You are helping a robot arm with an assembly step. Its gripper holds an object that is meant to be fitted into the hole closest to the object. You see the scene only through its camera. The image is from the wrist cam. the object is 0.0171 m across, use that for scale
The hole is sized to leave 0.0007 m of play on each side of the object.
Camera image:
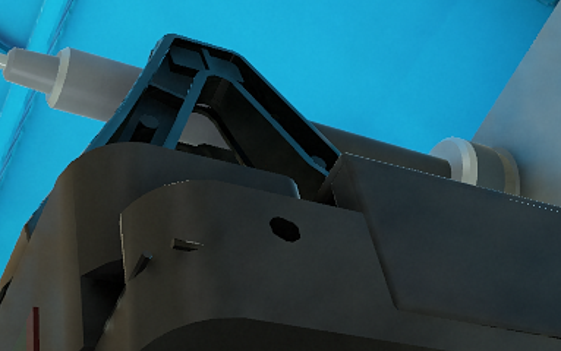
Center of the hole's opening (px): x=484, y=202
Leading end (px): x=479, y=193
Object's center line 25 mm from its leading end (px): x=360, y=160
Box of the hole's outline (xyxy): [456, 153, 515, 251]
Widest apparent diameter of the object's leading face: 94 px
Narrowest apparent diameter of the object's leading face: 50 px
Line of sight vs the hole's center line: 57 deg
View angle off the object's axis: 58 deg
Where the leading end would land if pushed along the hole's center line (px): x=486, y=195
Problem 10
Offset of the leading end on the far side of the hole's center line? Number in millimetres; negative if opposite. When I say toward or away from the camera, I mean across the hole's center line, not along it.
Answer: 0
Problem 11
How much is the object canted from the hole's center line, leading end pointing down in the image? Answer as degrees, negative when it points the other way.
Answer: 0
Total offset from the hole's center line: 1 mm
